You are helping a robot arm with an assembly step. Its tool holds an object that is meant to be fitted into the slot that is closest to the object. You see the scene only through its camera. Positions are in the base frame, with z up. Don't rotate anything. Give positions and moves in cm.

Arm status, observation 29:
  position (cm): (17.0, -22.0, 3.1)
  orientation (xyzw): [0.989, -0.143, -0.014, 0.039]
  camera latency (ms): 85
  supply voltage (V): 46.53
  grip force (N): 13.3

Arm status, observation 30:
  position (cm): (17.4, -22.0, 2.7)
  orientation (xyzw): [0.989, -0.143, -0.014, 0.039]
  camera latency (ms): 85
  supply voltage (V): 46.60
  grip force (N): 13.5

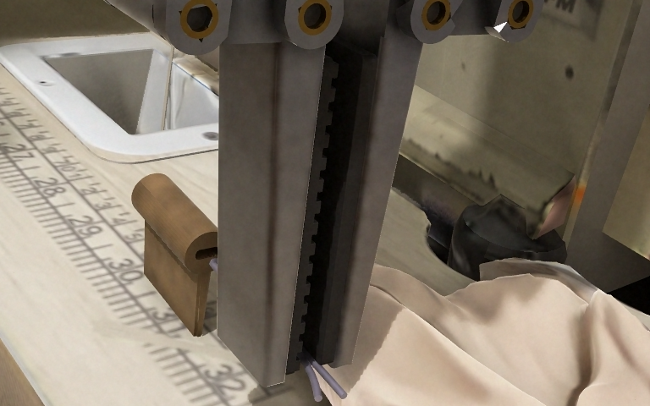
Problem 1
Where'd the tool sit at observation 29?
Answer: (17.0, -22.0, 3.1)
